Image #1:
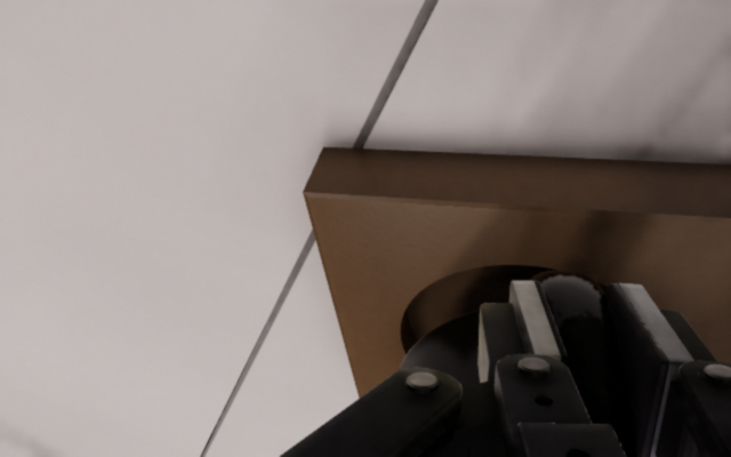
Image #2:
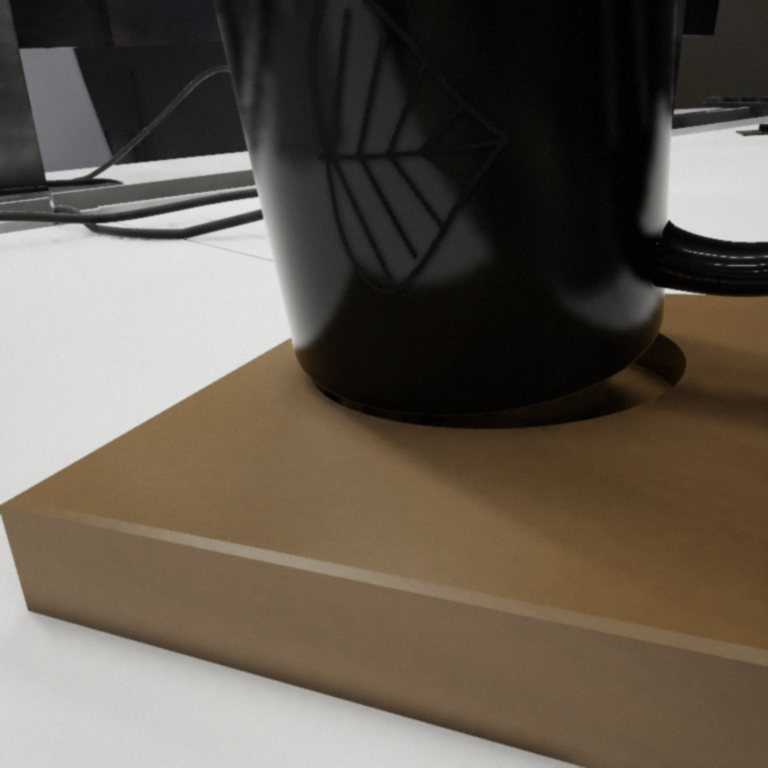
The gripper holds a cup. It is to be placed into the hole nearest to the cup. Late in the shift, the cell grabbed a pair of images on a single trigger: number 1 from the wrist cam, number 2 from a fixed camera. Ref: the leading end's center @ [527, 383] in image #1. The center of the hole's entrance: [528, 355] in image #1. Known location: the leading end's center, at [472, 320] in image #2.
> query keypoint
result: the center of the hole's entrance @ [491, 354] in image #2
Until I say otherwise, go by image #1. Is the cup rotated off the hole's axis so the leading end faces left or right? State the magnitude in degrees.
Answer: left, 10°
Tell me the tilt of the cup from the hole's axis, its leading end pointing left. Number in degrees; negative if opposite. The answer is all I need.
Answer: 10
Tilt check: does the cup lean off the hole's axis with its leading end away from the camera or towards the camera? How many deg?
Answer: away, 1°
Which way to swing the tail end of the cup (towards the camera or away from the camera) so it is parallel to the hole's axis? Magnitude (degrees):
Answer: away, 1°
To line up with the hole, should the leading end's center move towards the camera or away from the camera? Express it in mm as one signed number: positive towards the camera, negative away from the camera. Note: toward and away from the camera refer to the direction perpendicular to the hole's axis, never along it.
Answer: 4.2
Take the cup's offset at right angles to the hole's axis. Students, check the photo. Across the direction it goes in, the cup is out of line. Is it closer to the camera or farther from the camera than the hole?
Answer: Farther
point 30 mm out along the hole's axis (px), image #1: [518, 438]
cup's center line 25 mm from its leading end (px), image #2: [462, 214]
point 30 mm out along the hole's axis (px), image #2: [488, 223]
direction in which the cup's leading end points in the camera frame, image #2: [0.15, 0.86, 0.50]
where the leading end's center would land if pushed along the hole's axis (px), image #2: [473, 353]
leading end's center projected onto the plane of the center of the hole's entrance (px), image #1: [529, 363]
